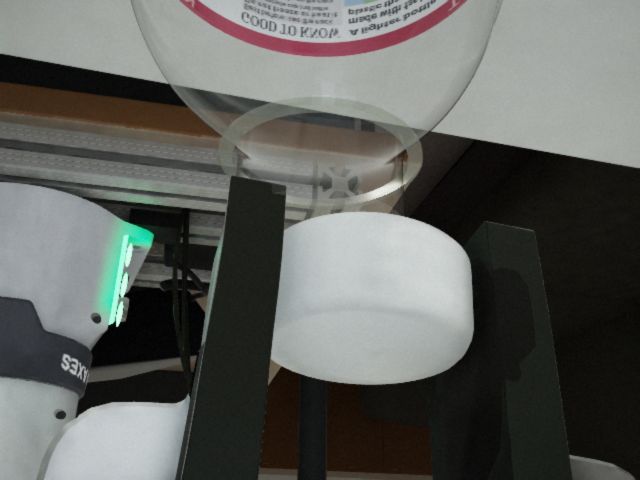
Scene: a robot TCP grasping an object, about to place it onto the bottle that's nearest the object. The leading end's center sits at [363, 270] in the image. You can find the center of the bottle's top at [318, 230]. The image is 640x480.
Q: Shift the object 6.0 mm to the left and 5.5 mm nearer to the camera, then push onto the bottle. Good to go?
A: No. Swing the object's tail end 8 degrees further from the camera, pivoting on its leading end. Then make that move, and slide it straight on.
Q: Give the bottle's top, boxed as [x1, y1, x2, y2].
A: [231, 188, 405, 263]
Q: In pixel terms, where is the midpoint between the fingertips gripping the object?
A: [365, 248]
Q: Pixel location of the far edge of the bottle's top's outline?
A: [320, 263]
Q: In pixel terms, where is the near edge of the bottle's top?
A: [315, 187]
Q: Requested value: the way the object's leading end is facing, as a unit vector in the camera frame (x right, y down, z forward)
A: [0.06, -0.84, 0.54]
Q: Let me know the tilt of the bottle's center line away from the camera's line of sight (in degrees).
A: 65 degrees
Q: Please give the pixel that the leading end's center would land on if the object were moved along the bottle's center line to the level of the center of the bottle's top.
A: [363, 247]
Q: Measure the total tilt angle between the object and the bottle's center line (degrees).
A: 9 degrees
